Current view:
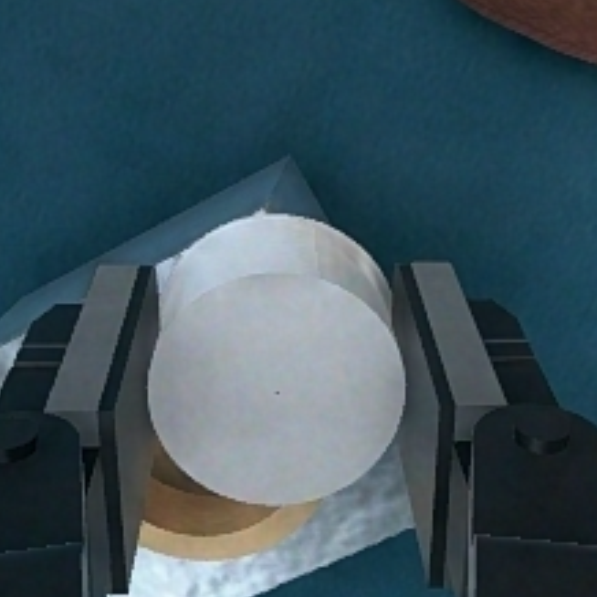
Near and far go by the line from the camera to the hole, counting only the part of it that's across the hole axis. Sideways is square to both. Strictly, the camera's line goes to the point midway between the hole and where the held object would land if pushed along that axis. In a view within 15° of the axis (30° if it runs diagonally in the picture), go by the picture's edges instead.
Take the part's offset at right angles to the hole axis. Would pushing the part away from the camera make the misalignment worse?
No
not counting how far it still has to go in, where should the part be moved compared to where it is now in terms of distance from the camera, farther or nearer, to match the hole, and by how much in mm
farther, 20.2 mm
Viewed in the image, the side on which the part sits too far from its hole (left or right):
Right
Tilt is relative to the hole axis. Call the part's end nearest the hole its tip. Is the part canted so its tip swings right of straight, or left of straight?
Left
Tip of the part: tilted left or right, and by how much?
Left by 7°
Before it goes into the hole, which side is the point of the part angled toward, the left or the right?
It's angled toward the left.
